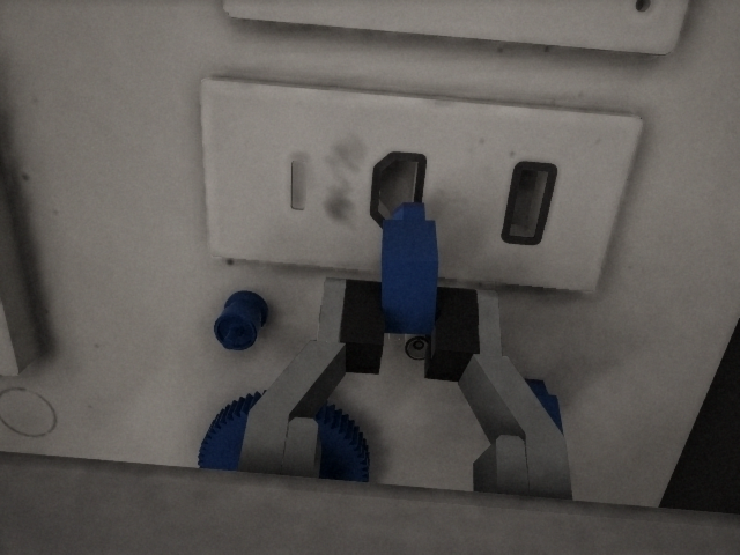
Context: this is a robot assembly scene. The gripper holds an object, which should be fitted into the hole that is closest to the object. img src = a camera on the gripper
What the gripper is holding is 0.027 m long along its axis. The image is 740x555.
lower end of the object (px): [407, 232]
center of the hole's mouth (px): [397, 193]
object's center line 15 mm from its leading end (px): [408, 267]
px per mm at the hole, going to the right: 3.6
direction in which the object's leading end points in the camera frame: [0.05, -0.62, 0.79]
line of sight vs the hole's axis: 16°
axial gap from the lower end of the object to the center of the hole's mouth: 14 mm
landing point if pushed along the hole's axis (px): [407, 214]

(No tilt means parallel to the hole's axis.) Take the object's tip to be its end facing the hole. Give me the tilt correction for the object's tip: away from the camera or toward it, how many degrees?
Away from the camera, 13°

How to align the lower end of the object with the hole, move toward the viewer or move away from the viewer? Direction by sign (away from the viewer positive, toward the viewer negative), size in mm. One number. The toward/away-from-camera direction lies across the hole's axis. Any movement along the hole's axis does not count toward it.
-6
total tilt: 13°
